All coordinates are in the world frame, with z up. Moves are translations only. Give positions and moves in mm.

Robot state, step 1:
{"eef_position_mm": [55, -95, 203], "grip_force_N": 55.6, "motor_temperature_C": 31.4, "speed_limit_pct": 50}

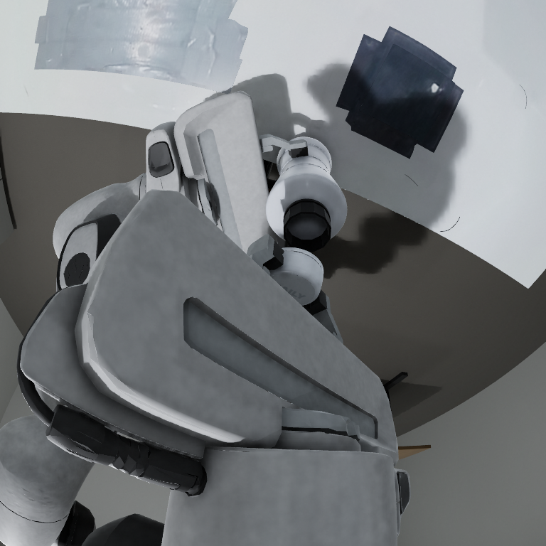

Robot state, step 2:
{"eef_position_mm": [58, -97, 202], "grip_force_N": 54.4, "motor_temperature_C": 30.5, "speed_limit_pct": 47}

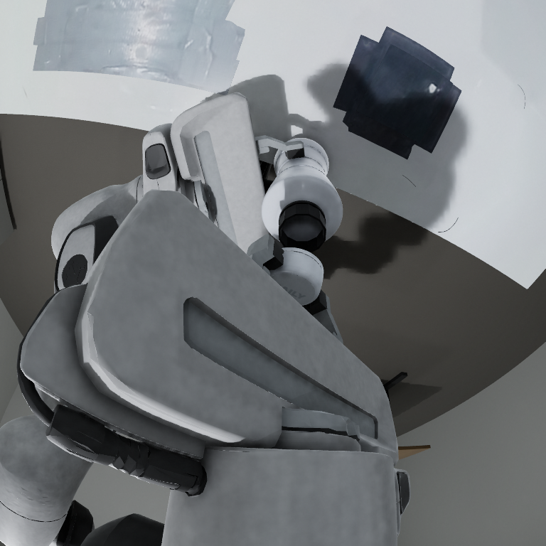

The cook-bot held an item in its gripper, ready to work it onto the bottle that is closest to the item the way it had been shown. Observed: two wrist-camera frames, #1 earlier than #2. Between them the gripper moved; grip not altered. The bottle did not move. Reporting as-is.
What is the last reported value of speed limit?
47%
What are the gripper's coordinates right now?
[58, -97, 202]
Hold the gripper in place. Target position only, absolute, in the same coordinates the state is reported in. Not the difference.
[58, -97, 202]
